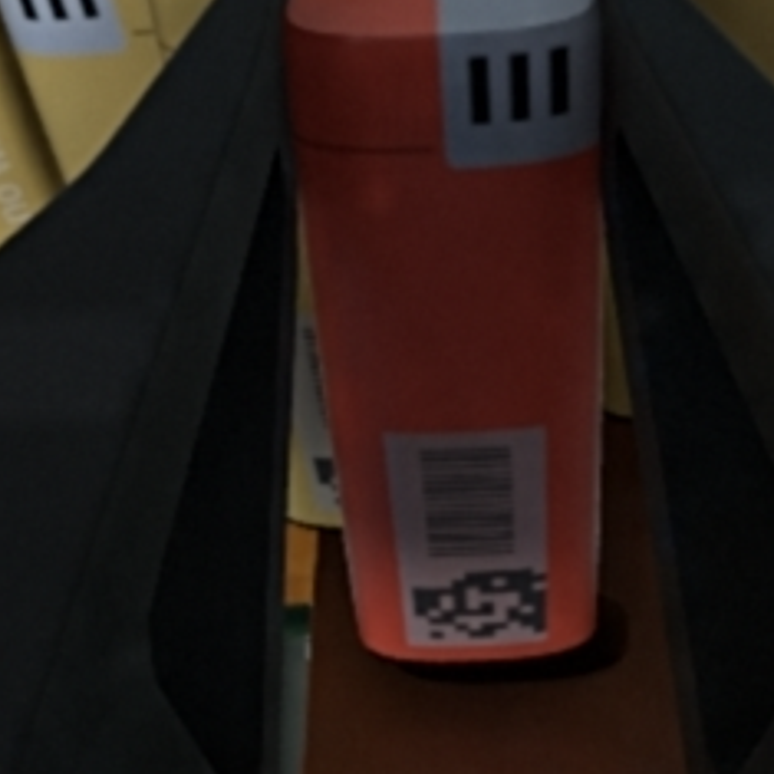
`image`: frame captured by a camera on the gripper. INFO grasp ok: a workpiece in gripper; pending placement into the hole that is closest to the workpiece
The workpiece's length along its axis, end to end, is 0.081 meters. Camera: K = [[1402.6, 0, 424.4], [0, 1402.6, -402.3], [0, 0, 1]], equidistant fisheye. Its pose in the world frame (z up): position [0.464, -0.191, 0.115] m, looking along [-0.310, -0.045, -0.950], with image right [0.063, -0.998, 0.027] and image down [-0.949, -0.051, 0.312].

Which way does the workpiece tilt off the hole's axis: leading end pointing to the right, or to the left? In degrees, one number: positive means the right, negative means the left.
0
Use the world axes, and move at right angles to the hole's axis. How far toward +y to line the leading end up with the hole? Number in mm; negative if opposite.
-3.4
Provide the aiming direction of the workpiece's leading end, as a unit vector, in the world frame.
[-0.99, -0.12, 0.11]
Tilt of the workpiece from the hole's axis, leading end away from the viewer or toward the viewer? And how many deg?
Toward, 6 degrees
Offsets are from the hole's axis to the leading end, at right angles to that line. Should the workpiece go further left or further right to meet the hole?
right
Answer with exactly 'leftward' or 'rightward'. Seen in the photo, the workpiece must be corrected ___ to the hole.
rightward
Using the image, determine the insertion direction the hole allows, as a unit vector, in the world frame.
[-0.99, -0.11, 0.00]
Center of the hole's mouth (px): [510, 636]
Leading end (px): [477, 628]
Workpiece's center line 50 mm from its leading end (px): [457, 301]
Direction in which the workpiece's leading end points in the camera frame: [0.06, 0.98, 0.21]
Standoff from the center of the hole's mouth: 2.8 mm
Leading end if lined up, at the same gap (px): [509, 625]
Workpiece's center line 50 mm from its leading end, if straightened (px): [460, 343]
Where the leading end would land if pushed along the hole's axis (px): [478, 640]
